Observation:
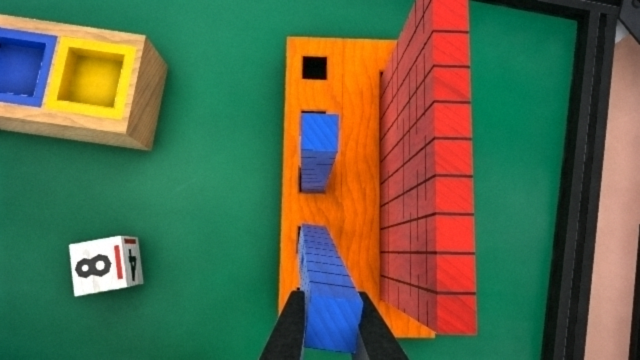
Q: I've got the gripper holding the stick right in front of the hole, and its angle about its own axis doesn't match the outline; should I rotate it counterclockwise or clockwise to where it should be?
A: Rotate it 7° counterclockwise.

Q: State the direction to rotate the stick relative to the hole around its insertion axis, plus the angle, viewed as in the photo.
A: counterclockwise, 7°

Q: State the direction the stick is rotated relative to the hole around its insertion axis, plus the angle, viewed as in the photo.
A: clockwise, 7°

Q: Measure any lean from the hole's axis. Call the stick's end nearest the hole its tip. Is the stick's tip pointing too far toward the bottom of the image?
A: No

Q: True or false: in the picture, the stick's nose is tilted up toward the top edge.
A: True

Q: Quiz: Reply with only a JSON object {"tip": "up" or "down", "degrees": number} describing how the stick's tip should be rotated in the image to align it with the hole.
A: {"tip": "down", "degrees": 11}

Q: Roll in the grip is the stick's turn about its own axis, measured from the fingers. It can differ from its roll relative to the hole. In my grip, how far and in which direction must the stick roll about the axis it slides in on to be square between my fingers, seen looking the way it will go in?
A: 7° counterclockwise

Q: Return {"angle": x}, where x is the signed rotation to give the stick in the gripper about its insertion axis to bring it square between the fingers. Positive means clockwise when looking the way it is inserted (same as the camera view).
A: {"angle": -7}

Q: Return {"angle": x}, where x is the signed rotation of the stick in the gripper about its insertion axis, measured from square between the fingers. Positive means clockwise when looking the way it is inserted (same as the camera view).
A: {"angle": 7}
